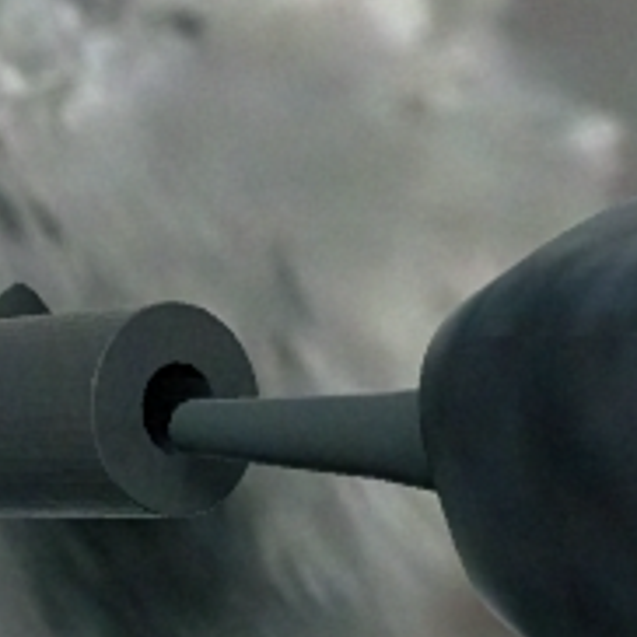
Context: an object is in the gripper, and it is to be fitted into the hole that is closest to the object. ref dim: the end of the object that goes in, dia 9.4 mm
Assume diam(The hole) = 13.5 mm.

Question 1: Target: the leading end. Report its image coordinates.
(191, 428)
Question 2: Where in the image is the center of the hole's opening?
(179, 409)
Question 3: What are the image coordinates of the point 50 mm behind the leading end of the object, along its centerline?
(433, 438)
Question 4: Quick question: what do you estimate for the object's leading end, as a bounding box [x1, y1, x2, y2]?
[169, 400, 214, 456]
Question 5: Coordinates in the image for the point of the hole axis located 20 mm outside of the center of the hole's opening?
(274, 405)
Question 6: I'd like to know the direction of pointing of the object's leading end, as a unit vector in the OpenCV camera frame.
[-0.56, -0.02, 0.83]
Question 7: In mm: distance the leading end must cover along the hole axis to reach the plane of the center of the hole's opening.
7 mm
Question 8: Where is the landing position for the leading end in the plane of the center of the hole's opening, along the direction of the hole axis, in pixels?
(161, 429)
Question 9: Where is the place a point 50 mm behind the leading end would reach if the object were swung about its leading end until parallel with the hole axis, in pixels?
(456, 418)
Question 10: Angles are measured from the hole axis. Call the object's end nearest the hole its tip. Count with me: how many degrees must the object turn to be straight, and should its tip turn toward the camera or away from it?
4.5 degrees, toward the camera.
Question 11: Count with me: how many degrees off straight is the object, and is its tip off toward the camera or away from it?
4.5 degrees, away from the camera.
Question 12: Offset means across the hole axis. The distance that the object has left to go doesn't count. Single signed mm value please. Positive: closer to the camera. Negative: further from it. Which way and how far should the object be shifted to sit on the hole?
-3
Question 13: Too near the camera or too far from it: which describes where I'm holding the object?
Too near the camera.
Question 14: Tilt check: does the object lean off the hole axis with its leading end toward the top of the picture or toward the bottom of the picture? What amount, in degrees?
up, 2.6°
